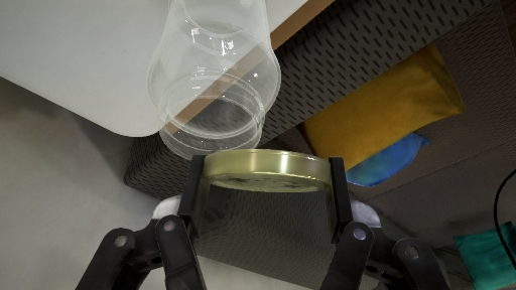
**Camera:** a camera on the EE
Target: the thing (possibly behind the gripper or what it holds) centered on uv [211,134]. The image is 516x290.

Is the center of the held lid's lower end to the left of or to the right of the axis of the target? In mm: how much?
31 mm right

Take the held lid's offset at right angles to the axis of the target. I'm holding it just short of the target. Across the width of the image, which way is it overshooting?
To the right.

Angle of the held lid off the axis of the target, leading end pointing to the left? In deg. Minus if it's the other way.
-5

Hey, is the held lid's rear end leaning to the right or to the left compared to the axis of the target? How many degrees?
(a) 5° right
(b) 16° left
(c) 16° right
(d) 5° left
d

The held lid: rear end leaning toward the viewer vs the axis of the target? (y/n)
No

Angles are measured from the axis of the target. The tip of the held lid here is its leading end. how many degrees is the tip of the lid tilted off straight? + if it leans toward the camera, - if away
+25°

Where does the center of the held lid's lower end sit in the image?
(267, 164)

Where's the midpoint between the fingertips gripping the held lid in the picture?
(267, 159)

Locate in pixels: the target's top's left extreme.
(158, 134)

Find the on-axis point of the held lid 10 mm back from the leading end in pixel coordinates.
(266, 183)

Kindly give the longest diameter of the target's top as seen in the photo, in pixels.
105

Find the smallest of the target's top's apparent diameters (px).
70

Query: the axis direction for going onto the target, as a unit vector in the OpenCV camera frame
[-0.05, -0.76, 0.65]

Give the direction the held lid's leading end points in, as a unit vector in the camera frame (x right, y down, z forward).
[0.06, -0.96, 0.26]

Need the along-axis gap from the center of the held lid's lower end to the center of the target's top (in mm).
23

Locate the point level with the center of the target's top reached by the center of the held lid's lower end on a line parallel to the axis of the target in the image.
(264, 132)

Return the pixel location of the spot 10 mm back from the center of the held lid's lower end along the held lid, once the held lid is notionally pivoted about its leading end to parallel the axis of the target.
(268, 180)
